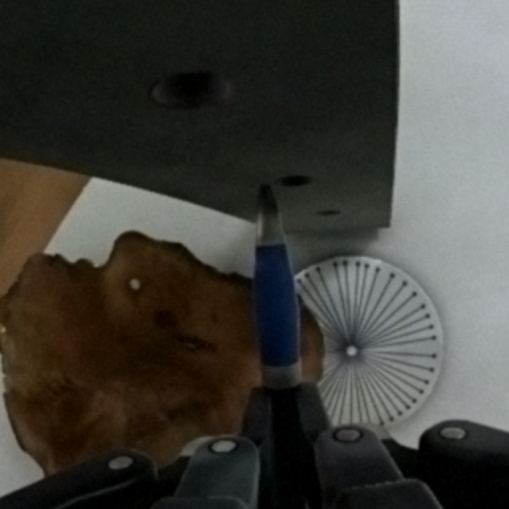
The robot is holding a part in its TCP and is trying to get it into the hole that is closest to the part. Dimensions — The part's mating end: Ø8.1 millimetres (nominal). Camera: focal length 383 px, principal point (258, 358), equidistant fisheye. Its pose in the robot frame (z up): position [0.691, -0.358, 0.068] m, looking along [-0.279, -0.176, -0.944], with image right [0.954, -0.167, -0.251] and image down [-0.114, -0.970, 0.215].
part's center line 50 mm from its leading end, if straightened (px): (279, 385)
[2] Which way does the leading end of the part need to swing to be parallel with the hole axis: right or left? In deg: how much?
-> right, 0.5°
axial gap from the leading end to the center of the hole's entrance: 1.4 mm
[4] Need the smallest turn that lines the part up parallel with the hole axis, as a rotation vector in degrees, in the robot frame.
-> [-7, 1, 1]
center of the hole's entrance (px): (295, 181)
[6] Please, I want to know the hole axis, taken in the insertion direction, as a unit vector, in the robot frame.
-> [0.10, 1.00, 0.00]
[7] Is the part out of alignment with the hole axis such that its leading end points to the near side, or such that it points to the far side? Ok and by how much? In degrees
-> near side, 6.9°
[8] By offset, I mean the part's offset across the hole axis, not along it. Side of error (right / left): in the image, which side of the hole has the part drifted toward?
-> Left
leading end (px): (265, 184)
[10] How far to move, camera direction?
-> 4.0 mm away from the camera.
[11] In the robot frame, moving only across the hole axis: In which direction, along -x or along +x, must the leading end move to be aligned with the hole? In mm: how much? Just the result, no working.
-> +x, 6.7 mm
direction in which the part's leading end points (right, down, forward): [-0.09, -0.94, -0.32]
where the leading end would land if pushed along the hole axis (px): (264, 179)
